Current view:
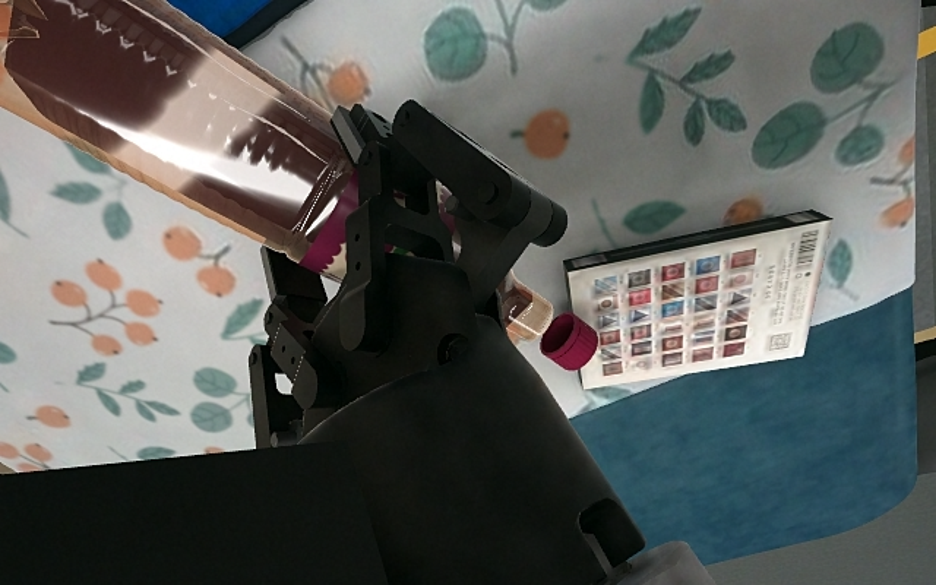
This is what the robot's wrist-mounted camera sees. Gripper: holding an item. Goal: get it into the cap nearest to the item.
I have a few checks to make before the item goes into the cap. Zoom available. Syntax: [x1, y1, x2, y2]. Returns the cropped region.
[470, 250, 620, 400]
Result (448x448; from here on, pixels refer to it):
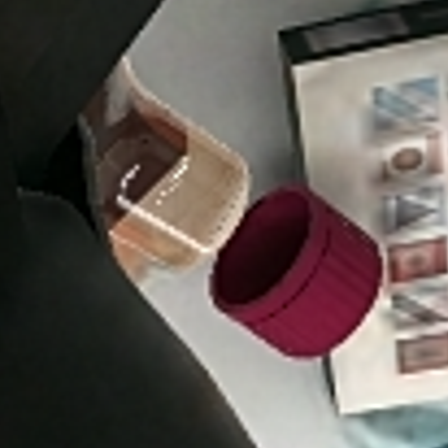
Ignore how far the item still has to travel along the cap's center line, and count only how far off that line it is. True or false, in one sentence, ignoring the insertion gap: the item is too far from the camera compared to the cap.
False, it is not too far from the camera.
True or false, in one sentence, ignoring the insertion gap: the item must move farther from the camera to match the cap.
True, it must move farther from the camera.
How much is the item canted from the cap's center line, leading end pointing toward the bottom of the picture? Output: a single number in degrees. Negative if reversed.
-4
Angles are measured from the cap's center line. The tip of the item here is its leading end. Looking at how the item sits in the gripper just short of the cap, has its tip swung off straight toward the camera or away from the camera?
Its tip has swung 8° away from the camera.
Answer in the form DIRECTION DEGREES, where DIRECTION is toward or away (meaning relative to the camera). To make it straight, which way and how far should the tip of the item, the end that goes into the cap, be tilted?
toward 8
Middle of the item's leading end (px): [200, 209]
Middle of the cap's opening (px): [262, 248]
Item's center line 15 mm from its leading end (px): [142, 175]
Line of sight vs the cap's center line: 61°
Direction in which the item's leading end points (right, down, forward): [0.79, 0.45, 0.41]
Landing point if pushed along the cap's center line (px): [279, 263]
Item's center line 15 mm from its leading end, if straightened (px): [140, 168]
